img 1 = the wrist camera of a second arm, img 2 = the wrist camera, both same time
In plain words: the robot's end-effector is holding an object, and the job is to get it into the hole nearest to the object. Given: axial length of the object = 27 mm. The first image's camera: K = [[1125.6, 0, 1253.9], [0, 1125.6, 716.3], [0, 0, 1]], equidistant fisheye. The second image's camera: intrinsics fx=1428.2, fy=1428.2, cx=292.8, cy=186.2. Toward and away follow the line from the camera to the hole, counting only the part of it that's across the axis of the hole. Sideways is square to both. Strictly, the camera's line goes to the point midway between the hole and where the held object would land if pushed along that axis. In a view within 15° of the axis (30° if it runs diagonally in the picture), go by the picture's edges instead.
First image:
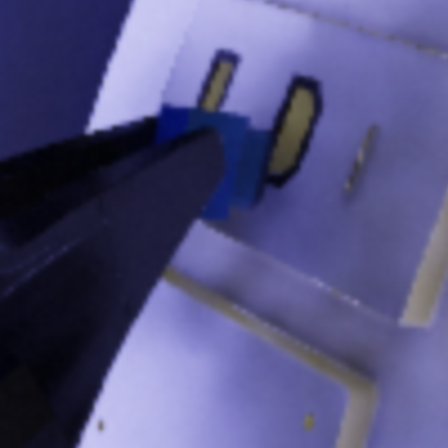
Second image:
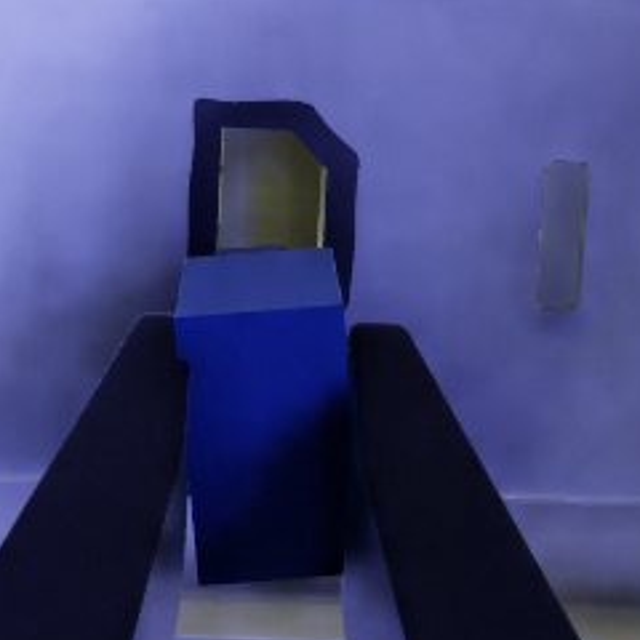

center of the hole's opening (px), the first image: (291, 132)
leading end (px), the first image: (258, 168)
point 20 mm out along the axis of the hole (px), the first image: (224, 116)
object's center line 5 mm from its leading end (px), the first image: (241, 167)
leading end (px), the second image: (266, 333)
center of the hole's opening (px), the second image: (271, 228)
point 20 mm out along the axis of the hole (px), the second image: (273, 273)
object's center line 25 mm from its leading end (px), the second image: (269, 439)
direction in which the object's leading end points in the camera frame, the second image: [-0.03, -0.21, 0.98]
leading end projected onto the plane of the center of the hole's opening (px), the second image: (266, 319)
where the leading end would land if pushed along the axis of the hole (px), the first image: (276, 172)
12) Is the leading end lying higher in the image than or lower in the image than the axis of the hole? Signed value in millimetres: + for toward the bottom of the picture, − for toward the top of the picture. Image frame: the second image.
8.7
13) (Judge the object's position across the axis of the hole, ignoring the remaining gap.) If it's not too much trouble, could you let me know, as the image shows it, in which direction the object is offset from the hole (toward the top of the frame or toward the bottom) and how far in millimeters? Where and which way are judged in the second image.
Toward the bottom of the frame, 8.7 mm
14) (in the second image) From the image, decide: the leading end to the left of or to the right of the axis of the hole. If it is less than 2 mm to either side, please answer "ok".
ok
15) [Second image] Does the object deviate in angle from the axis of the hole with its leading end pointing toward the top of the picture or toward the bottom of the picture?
up
